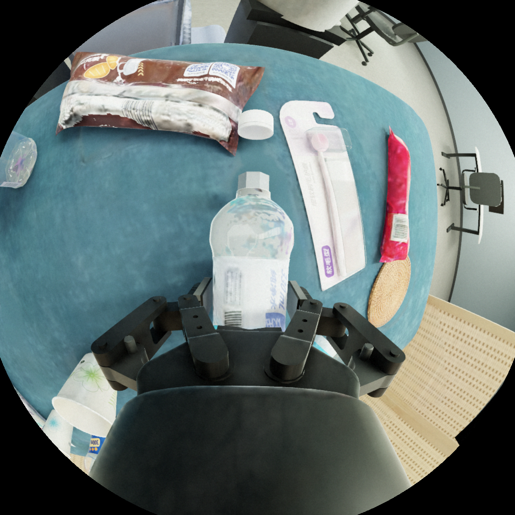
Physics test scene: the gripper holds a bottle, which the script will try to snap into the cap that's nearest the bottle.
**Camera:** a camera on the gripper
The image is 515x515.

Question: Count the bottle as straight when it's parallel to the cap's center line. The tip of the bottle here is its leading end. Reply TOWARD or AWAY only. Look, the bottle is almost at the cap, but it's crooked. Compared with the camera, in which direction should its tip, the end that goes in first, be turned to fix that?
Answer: TOWARD
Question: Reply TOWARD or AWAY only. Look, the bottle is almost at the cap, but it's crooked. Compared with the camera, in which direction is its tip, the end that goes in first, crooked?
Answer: AWAY
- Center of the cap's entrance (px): (255, 133)
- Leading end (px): (254, 177)
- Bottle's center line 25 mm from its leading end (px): (252, 208)
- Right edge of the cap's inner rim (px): (271, 133)
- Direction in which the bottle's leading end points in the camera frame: [0.03, -1.00, -0.02]
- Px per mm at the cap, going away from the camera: 0.5
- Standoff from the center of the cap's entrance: 43 mm
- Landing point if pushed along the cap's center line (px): (255, 129)
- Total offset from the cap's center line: 7 mm
